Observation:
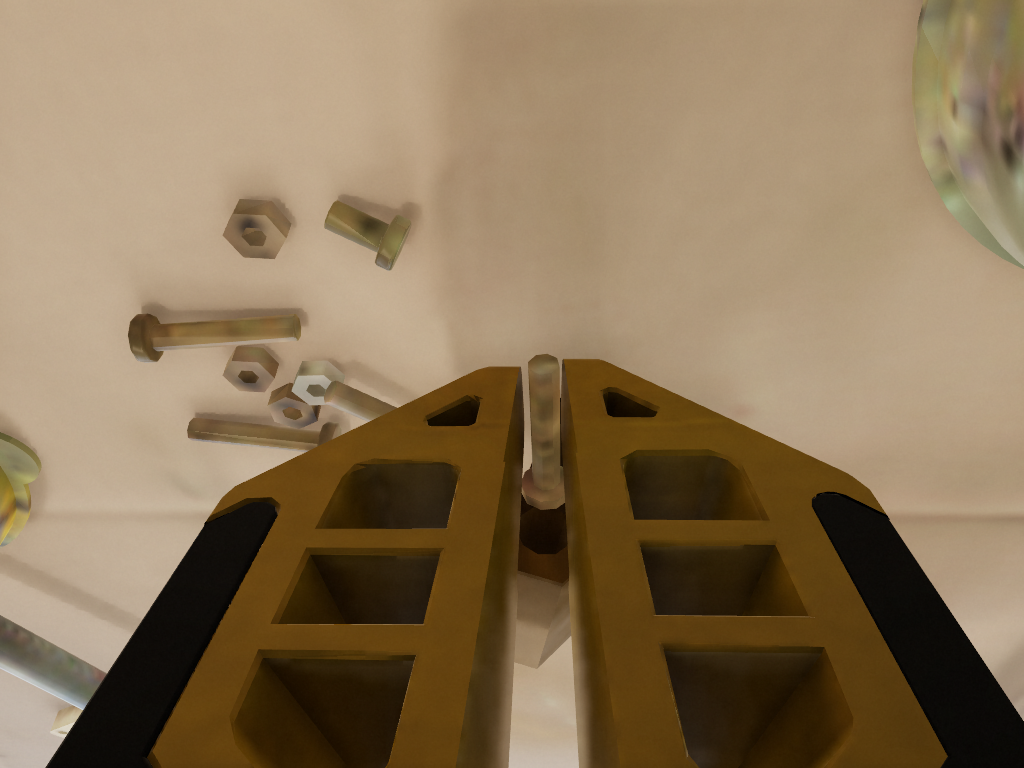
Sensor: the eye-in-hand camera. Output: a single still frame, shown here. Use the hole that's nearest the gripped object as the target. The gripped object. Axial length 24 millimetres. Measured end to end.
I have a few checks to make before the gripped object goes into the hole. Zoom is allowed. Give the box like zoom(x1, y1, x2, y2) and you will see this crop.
zoom(410, 350, 710, 650)
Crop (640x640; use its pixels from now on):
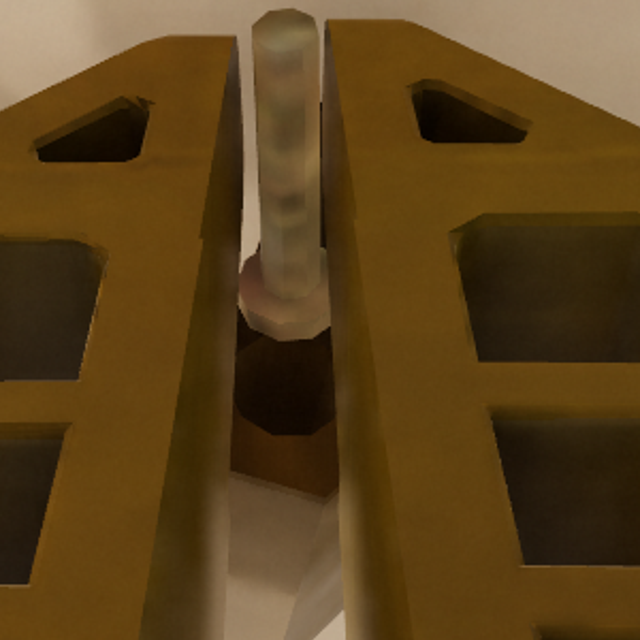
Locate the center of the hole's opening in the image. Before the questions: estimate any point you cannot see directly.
[287, 383]
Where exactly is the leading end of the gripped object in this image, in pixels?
[291, 300]
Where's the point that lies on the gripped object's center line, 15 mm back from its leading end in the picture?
[288, 134]
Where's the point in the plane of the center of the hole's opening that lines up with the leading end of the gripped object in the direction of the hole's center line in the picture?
[285, 324]
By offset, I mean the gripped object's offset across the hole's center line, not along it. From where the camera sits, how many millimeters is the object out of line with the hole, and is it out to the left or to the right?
1.0 mm, to the left
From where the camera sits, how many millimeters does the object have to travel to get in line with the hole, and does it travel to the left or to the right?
1.0 mm, to the right
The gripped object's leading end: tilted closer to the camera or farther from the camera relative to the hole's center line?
closer
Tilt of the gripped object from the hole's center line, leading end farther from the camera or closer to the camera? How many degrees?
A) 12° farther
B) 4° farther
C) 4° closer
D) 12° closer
C
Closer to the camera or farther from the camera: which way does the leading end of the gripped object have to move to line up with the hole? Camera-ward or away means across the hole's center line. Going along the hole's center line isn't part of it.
closer
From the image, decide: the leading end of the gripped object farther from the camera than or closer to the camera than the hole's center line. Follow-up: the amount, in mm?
4.3 mm farther
